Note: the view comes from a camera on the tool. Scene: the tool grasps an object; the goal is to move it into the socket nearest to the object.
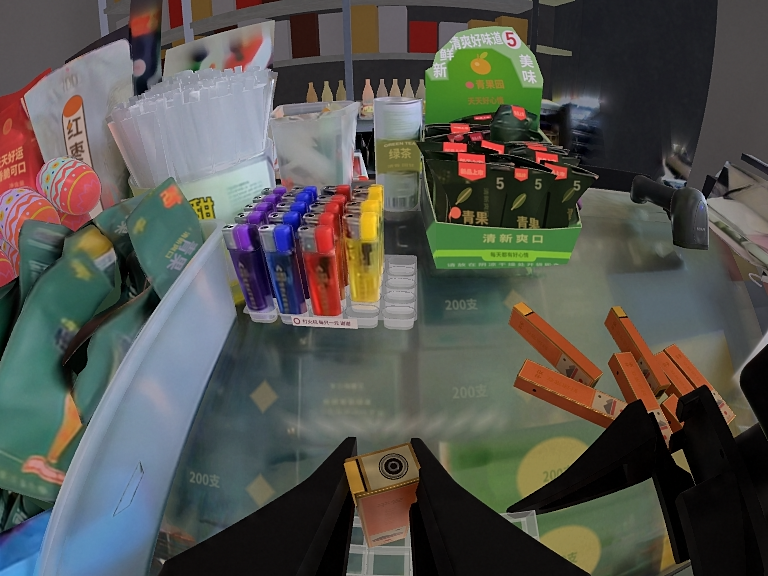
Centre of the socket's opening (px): (389, 532)
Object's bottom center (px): (383, 532)
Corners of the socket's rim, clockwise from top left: (369, 519), (410, 519), (410, 546), (368, 545)

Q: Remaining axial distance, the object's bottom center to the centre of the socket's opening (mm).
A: Unclear when looking along the axis: roughly 0 to 15 mm. A look from the side would help.
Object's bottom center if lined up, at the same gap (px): (389, 532)
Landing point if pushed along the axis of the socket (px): (383, 532)

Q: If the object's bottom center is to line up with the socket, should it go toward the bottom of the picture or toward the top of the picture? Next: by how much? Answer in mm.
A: 0.3 mm down

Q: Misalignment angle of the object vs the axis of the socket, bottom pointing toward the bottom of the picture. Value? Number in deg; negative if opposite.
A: -1

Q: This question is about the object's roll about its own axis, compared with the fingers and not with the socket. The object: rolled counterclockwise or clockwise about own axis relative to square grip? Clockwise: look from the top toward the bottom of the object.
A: Counterclockwise

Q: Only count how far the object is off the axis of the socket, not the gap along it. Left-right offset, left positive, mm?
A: 2.6 mm

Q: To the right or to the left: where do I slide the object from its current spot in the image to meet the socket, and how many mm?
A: To the right, 2.6 mm

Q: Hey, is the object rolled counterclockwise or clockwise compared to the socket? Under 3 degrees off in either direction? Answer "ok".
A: Counterclockwise

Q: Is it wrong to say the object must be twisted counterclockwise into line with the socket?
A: Yes
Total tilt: 2 degrees
